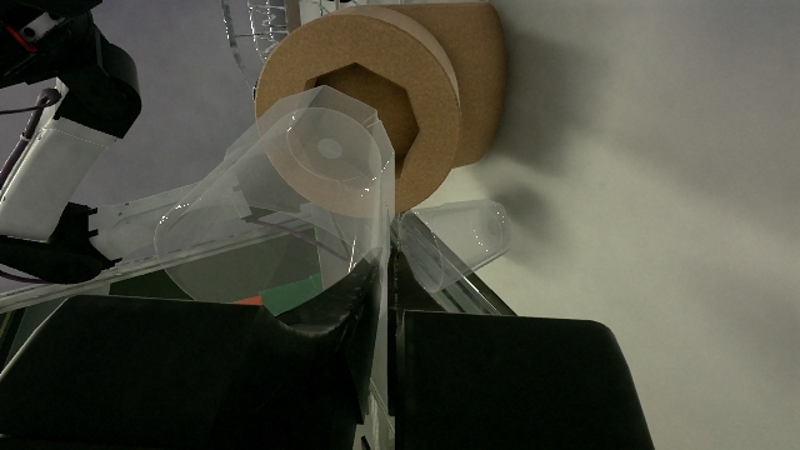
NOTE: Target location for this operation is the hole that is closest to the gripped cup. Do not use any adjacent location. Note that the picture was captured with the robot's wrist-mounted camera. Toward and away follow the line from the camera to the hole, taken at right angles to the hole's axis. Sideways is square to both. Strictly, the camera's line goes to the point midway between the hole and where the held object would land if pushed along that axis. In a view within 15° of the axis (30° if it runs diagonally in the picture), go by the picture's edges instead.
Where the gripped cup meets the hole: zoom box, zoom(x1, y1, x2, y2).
zoom(140, 0, 460, 320)
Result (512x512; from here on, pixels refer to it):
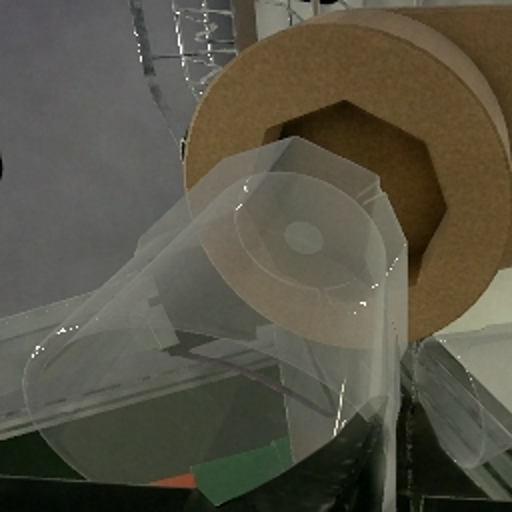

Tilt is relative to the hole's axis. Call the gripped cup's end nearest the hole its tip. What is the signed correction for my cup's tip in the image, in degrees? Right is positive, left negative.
5.6°

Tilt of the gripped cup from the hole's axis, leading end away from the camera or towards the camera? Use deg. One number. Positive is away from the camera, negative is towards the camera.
-10.2

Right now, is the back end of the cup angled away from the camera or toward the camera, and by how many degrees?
Away from the camera, 10.2 degrees
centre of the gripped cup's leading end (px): (306, 231)
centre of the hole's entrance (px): (346, 212)
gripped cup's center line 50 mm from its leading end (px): (264, 337)
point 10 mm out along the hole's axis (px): (340, 222)
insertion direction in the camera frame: [0.10, -0.57, 0.81]
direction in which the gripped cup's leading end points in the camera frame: [0.11, -0.72, 0.68]
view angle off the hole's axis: 24.5 degrees
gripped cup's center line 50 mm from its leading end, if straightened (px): (259, 307)
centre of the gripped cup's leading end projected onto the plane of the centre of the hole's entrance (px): (321, 207)
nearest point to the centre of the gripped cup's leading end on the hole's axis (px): (333, 236)
